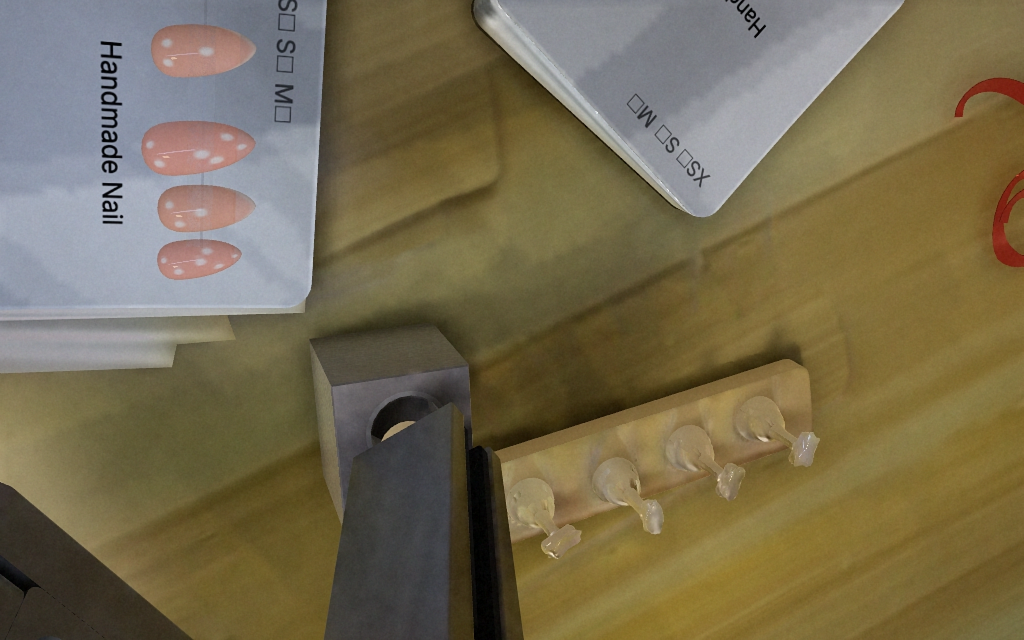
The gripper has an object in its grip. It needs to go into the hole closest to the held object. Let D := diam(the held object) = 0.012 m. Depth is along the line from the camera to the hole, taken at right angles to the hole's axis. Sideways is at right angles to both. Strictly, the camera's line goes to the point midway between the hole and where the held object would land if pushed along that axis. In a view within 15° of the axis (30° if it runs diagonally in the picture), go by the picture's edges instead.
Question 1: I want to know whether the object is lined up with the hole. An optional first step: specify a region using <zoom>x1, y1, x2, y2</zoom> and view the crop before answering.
<zoom>310, 350, 480, 520</zoom>
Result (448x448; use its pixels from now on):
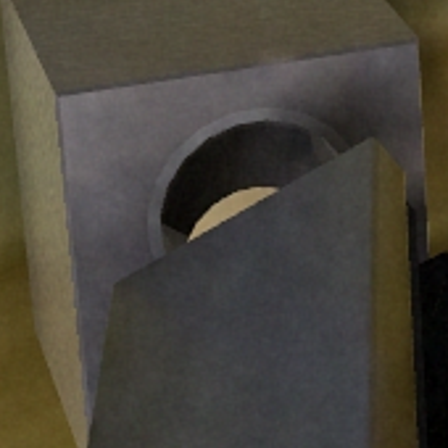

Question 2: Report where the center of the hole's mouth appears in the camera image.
[258, 213]

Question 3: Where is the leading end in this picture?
[253, 262]

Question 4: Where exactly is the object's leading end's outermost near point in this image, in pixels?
[217, 200]

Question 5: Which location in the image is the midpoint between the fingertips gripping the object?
[307, 294]

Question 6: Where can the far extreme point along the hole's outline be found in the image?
[303, 290]

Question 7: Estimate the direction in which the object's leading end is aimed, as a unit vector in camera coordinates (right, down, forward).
[-0.50, -0.18, 0.85]

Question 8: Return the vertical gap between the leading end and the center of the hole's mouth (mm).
5

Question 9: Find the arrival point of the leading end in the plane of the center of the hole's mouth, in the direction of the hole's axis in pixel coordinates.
[239, 238]

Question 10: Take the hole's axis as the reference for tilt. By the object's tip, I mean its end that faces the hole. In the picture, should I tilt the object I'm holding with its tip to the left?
No

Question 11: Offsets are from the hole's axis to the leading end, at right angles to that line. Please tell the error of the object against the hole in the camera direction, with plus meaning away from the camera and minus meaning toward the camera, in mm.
+1 mm

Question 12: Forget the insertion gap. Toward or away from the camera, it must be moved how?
Toward the camera

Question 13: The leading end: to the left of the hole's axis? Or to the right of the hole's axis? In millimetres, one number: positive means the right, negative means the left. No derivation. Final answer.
-2

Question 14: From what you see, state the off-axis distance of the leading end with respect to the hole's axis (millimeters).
2
